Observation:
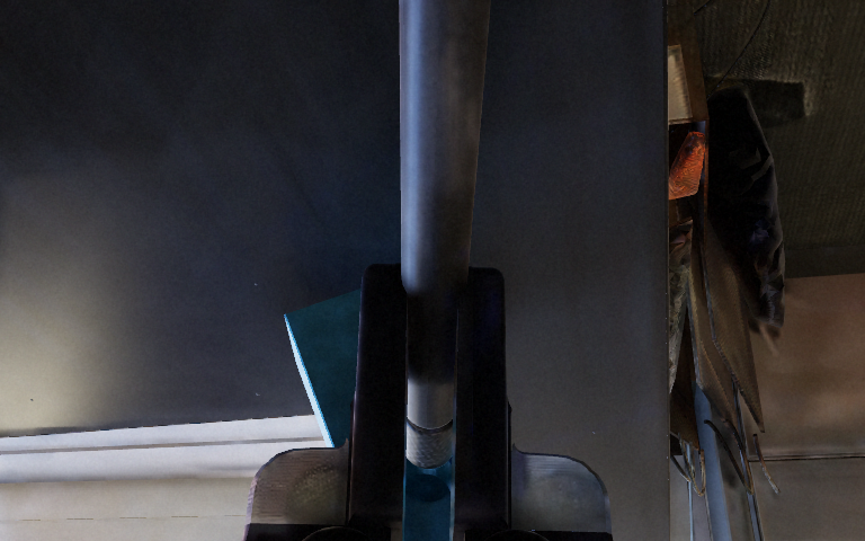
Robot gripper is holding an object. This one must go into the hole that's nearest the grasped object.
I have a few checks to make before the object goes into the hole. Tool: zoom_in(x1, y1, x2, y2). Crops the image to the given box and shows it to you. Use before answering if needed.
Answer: zoom_in(330, 341, 530, 541)
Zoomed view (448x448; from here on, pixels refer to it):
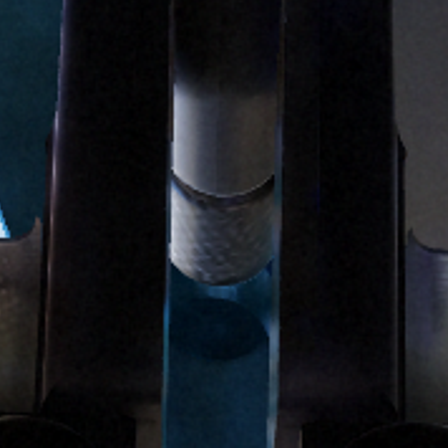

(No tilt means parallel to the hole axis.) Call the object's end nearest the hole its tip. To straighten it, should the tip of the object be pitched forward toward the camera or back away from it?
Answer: The tip should be pitched back away from the camera.

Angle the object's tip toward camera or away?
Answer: away

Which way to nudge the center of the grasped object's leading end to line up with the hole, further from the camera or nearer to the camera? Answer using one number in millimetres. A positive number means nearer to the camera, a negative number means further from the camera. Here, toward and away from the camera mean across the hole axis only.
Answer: 3.1

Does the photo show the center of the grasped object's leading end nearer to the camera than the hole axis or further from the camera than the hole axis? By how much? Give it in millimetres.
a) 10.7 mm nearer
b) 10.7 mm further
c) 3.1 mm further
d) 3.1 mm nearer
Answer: c

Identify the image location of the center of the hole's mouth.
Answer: (215,301)

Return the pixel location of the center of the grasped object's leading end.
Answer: (219,241)

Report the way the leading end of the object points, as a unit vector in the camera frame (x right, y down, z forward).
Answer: [-0.02, 0.62, 0.79]

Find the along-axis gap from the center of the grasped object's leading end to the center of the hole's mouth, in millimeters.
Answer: 5.9 mm

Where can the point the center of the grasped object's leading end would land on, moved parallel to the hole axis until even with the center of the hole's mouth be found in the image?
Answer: (218,265)
